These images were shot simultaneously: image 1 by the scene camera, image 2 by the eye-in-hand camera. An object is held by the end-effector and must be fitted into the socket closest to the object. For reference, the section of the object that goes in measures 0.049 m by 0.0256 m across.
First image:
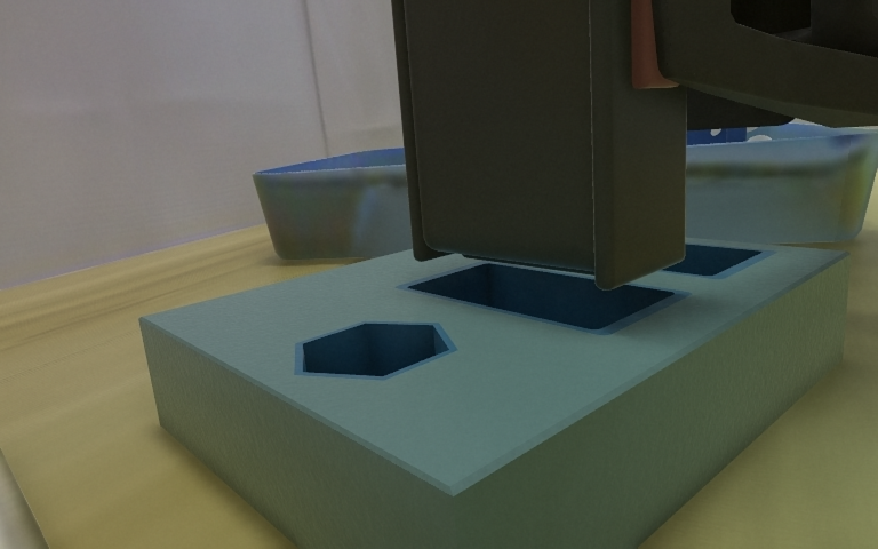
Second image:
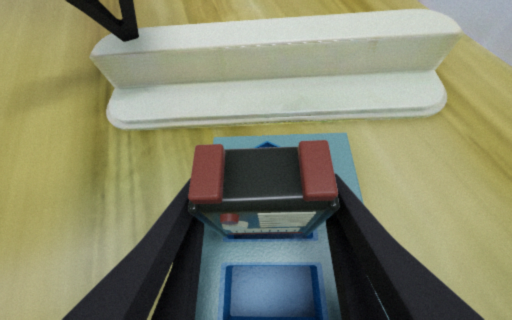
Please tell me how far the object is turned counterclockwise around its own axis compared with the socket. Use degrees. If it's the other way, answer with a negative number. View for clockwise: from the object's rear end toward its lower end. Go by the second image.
1
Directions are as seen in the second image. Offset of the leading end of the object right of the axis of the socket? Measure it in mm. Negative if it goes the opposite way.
-3
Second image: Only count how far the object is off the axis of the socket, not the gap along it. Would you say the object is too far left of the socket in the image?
Yes
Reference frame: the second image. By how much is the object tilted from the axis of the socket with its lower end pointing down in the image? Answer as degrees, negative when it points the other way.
-1
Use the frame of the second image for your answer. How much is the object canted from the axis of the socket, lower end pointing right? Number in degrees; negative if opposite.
0
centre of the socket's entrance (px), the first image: [530, 289]
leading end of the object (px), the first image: [539, 266]
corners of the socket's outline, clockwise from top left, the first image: [404, 287], [487, 262], [677, 292], [596, 330]
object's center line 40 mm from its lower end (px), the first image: [530, 56]
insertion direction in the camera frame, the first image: [0.08, 0.97, 0.24]
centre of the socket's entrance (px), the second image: [269, 216]
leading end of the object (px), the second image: [264, 213]
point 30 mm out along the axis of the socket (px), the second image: [268, 201]
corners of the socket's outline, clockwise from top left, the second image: [229, 196], [308, 194], [313, 238], [227, 239]
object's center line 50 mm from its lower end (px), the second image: [262, 183]
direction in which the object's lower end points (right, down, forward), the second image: [0.06, 0.46, 0.89]
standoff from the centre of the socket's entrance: 5 mm
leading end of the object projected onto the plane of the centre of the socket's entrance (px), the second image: [265, 215]
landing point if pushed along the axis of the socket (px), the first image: [540, 291]
